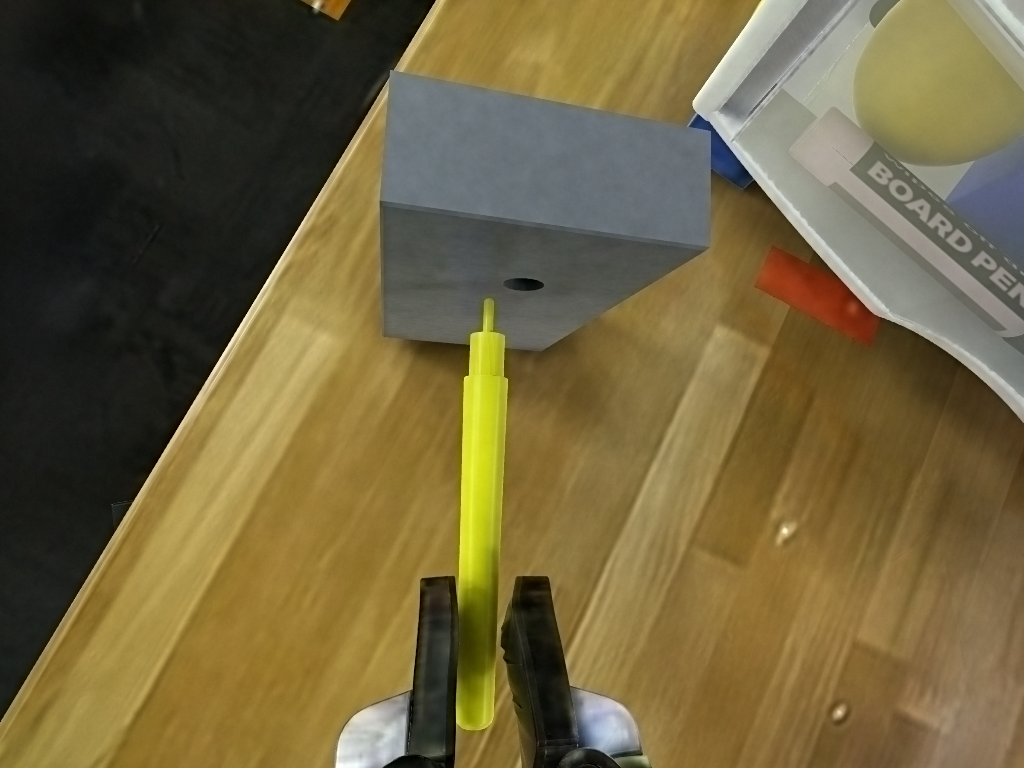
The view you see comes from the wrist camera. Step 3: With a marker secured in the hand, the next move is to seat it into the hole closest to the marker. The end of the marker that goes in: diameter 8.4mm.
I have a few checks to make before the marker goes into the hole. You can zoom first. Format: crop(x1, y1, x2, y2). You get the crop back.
crop(420, 260, 630, 470)
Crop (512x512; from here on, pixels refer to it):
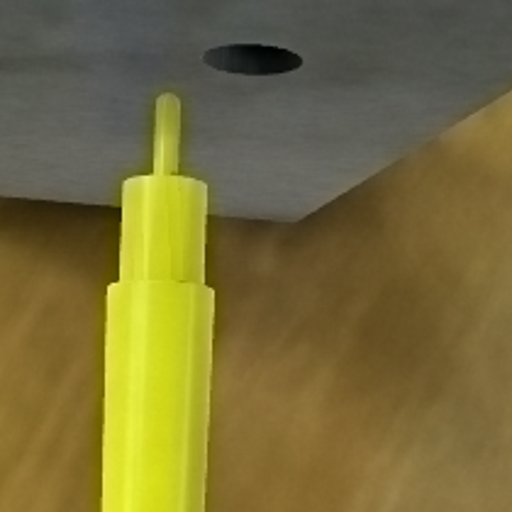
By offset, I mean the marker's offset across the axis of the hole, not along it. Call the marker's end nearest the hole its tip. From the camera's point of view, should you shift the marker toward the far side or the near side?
The far side
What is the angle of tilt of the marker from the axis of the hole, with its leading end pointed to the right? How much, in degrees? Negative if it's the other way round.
-1
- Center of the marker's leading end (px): (168, 93)
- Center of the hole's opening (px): (252, 60)
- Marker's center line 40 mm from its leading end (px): (154, 487)
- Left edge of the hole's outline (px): (201, 57)
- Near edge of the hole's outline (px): (254, 44)
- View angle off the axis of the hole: 73°
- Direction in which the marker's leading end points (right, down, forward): [0.03, -0.99, 0.15]
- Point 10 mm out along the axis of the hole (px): (247, 153)
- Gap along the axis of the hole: 4.7 mm
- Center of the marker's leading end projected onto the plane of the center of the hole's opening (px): (170, 48)
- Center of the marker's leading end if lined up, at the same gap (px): (250, 103)
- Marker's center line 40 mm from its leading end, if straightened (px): (146, 486)
